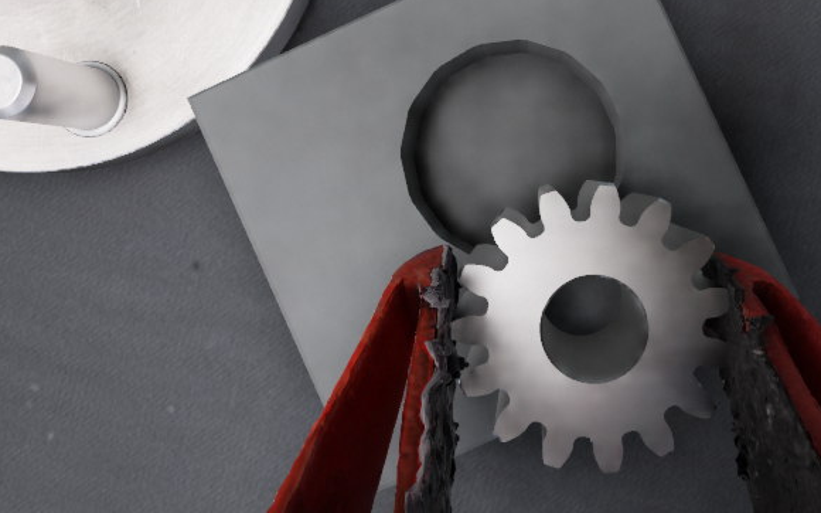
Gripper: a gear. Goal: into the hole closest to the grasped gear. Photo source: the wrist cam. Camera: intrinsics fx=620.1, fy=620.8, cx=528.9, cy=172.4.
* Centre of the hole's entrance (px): (512, 151)
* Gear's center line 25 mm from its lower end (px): (593, 328)
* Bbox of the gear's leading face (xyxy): [467, 180, 693, 407]
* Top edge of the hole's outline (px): (512, 39)
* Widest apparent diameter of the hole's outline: 224 px
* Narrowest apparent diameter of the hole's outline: 222 px
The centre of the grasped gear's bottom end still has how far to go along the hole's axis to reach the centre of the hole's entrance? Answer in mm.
Hard to tell from nearly end-on: probably 0 to 13 mm. A side view would help.
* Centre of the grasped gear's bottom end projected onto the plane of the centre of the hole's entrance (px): (578, 289)
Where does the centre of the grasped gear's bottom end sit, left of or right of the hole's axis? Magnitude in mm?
Right, 12.8 mm
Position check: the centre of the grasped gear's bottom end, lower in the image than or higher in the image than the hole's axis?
Lower
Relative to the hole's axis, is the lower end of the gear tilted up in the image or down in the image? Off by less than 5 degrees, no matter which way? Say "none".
none
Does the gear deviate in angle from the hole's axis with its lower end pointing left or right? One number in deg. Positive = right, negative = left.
-1
